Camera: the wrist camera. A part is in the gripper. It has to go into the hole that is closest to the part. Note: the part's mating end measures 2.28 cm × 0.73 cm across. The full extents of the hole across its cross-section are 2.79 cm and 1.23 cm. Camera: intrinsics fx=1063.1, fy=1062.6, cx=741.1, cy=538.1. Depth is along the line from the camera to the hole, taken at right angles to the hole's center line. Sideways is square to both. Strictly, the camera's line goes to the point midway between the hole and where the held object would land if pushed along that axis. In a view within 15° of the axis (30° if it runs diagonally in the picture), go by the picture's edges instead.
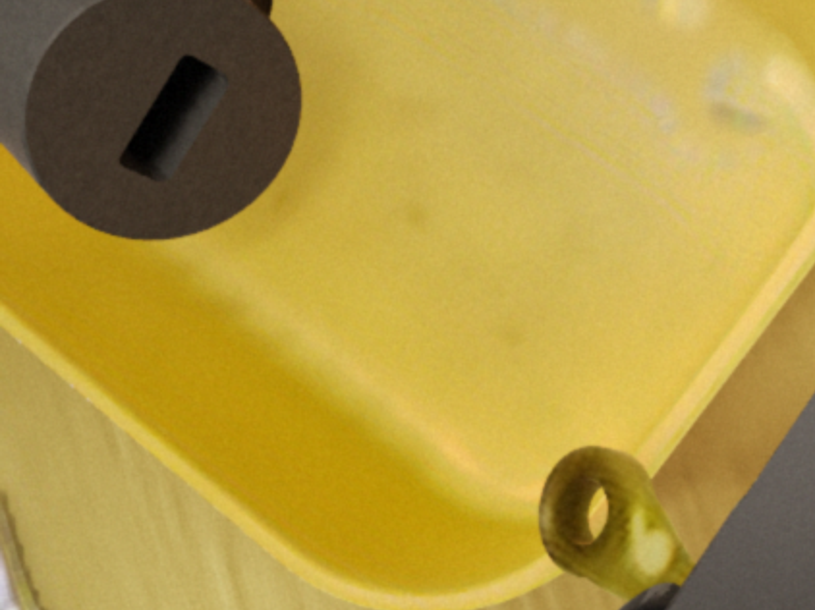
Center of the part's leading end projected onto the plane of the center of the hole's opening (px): (188, 111)
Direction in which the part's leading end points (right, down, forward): [-0.64, -0.57, 0.52]
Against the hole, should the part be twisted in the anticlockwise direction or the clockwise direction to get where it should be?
clockwise
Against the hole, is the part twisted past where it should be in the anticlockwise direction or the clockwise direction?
anticlockwise
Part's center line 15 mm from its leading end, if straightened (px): (616, 531)
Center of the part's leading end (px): (560, 477)
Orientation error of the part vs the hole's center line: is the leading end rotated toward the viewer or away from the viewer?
Away
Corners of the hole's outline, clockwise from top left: (185, 51), (233, 79), (166, 185), (115, 163)
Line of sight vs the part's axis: 50°
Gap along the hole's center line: 123.1 mm
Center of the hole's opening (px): (175, 120)
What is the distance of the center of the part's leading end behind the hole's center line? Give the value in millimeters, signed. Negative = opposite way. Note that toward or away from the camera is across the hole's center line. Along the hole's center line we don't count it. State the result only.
0.4
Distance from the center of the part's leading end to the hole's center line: 3.4 mm
